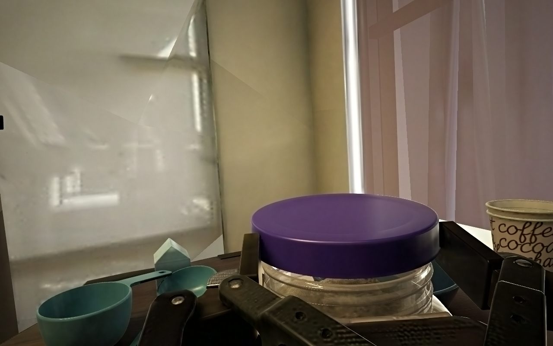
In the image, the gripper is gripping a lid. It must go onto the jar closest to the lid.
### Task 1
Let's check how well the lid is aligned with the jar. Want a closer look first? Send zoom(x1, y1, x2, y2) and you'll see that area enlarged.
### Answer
zoom(233, 26, 553, 346)
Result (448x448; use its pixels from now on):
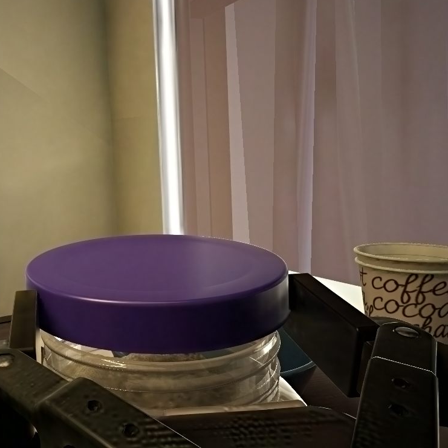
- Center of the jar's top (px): [154, 316]
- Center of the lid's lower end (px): [151, 297]
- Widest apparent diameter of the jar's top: 233 px
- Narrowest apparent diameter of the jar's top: 75 px
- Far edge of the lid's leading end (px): [150, 263]
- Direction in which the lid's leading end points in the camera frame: [0.06, 0.99, 0.14]
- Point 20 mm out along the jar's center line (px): [152, 264]
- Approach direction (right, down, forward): [0.05, 1.00, 0.07]
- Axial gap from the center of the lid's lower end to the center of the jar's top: 7.8 mm
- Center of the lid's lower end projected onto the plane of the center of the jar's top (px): [151, 317]
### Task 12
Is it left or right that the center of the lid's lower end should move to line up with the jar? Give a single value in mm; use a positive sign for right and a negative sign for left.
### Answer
1.1
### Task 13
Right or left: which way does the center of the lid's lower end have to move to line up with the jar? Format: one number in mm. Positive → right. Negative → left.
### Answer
1.1
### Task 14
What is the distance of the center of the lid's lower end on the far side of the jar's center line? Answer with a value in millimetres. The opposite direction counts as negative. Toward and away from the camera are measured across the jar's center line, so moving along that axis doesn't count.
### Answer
-1.3
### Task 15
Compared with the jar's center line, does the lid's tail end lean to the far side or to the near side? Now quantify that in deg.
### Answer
4° to the near side
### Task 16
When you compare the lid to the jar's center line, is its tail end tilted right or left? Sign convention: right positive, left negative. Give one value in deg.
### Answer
0
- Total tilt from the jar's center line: 4°
